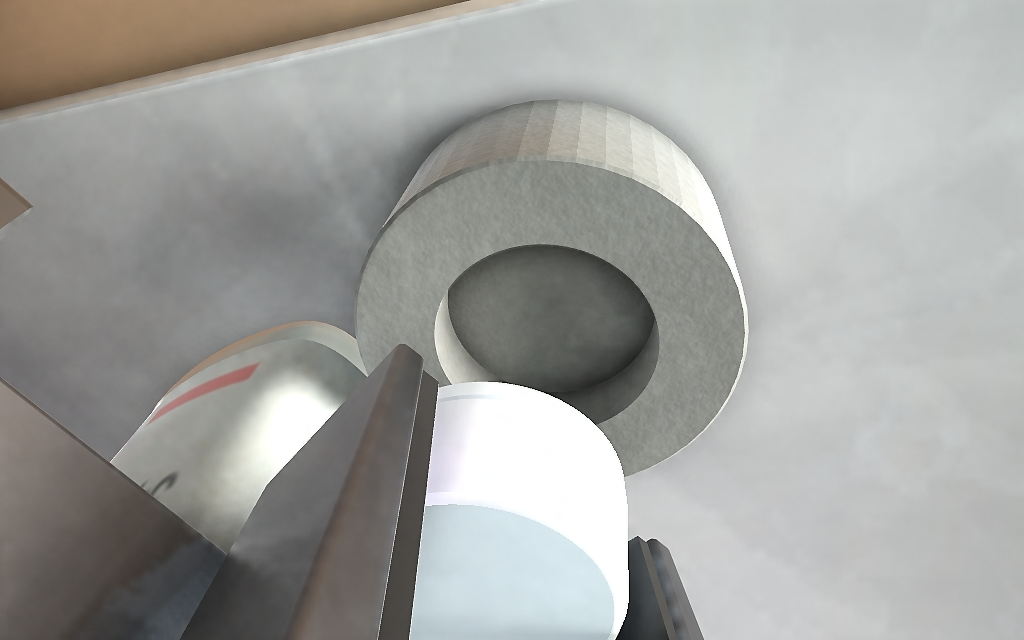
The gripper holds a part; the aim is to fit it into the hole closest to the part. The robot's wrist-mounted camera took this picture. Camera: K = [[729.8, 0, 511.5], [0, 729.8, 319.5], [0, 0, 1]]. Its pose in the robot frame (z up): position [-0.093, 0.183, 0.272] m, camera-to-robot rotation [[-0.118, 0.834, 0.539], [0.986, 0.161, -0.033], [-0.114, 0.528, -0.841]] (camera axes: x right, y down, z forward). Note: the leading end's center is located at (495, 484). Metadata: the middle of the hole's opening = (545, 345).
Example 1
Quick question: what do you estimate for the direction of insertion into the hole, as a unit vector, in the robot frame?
[0.00, 0.00, -1.00]
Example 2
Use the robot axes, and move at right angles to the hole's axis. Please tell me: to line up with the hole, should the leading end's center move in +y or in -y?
+y
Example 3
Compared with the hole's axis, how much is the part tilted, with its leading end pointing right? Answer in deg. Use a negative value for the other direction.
0
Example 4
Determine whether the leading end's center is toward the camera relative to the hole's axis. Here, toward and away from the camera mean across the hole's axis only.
no
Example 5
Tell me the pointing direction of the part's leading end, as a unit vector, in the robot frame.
[0.01, 0.00, -1.00]
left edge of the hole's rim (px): (434, 327)
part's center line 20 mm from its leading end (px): (474, 601)
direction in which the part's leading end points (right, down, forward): [0.11, -0.52, 0.85]
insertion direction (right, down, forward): [0.11, -0.53, 0.84]
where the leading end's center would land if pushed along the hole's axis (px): (516, 370)
